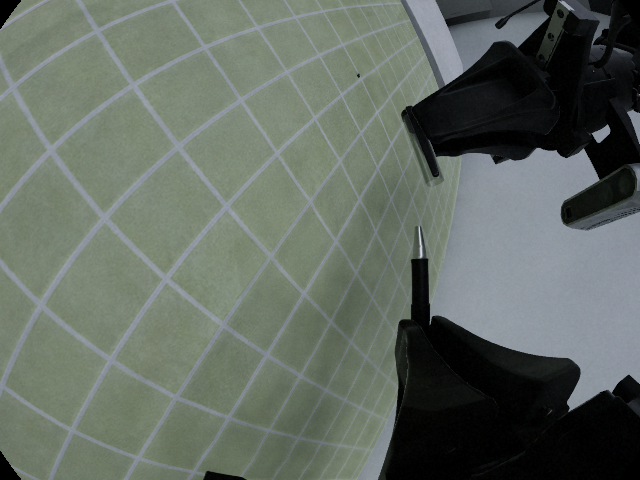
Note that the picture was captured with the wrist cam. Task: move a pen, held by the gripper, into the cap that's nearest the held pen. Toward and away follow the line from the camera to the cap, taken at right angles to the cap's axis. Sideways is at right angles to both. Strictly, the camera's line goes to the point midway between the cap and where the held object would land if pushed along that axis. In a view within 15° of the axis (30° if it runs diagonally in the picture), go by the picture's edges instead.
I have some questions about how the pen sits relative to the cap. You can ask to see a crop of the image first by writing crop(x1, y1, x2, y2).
crop(350, 140, 520, 310)
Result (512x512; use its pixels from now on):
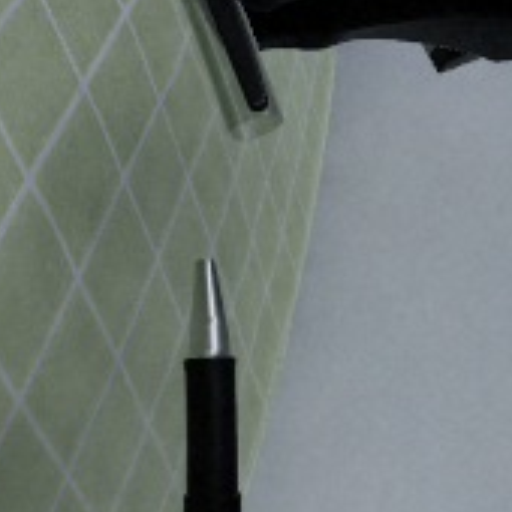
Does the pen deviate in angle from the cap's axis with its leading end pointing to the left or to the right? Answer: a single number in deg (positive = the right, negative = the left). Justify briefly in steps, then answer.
Leading end at [204, 260]
30 mm back along its center line: [211, 451]
If it were straight, that would be at [247, 447]
The difference has a component of 36.4 px to the left
At about 6.35 px/mm, that's 36.4 / 6.35 = 5.7 mm
Its rear end leans asin(5.7 / 30) = 11° that way, so its leading end points to the right
=> 11
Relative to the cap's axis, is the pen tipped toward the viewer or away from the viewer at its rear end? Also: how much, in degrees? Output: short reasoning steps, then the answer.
If it were straight, the pen would be seen about 79° from end-on
It's seen about 82° from end-on
Its rear end leans 82 - 79 = 3° away from the viewer, so its leading end points toward the viewer
=> Away, 3°
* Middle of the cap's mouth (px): [256, 127]
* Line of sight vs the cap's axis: 71°
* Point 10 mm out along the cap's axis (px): [275, 185]
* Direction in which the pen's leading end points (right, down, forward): [-0.02, -0.99, 0.10]
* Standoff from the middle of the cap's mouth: 18.2 mm
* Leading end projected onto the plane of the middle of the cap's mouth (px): [174, 154]
